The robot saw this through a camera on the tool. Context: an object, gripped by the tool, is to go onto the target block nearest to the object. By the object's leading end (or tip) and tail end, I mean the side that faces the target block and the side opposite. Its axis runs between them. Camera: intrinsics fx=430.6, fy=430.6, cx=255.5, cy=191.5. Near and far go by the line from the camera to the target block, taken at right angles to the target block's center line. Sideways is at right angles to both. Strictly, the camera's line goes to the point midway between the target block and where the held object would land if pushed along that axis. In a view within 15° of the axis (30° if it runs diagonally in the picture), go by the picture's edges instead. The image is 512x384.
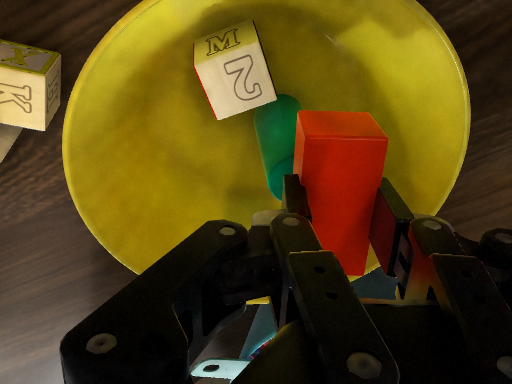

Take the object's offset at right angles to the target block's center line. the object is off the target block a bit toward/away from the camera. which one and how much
toward, 3.0 mm
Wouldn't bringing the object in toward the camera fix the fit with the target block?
No
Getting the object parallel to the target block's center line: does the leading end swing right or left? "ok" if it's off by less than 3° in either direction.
ok
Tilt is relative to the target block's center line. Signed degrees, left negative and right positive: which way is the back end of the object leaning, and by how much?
-2°
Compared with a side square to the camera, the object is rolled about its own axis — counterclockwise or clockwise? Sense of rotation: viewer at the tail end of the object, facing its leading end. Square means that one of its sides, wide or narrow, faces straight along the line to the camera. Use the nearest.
Clockwise
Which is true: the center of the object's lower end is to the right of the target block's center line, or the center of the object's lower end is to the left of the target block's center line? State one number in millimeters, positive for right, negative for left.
11.4
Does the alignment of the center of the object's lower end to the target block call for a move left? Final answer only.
Yes
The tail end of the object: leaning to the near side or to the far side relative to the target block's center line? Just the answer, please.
Near side
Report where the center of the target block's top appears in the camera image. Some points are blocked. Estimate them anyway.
(299, 180)
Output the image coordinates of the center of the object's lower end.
(325, 177)
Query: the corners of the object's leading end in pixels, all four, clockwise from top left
(297, 109), (369, 111), (349, 236), (287, 235)
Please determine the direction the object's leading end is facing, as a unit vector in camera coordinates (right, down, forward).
[0.00, -0.47, 0.89]
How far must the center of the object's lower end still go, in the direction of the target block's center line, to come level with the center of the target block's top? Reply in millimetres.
8.2 mm
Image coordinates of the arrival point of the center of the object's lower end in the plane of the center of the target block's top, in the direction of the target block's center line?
(321, 167)
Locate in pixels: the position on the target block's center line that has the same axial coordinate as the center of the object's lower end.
(302, 191)
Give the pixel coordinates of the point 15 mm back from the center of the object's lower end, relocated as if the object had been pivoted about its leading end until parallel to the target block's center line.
(334, 199)
